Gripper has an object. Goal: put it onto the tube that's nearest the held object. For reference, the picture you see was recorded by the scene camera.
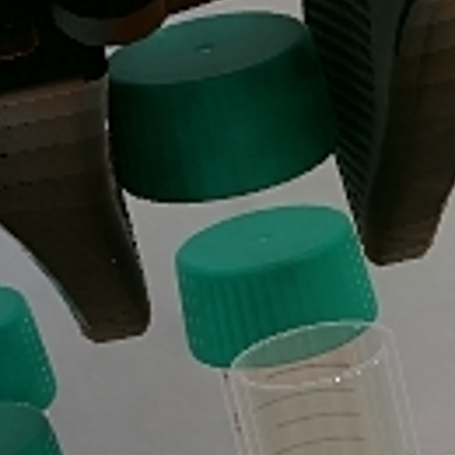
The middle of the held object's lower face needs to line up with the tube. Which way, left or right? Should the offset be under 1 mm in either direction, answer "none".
Right

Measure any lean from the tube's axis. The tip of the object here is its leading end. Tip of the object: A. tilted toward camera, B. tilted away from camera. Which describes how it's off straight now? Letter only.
B

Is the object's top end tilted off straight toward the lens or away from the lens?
Toward the lens, 3 degrees.
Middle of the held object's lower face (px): (229, 158)
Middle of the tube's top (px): (311, 354)
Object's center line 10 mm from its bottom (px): (207, 59)
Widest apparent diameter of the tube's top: 168 px
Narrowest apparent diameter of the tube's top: 61 px
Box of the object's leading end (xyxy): [118, 115, 341, 204]
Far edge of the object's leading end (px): (221, 121)
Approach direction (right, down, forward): [0.17, 0.90, 0.40]

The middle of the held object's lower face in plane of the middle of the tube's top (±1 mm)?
No
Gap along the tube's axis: 21 mm
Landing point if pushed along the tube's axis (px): (278, 361)
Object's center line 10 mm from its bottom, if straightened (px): (205, 57)
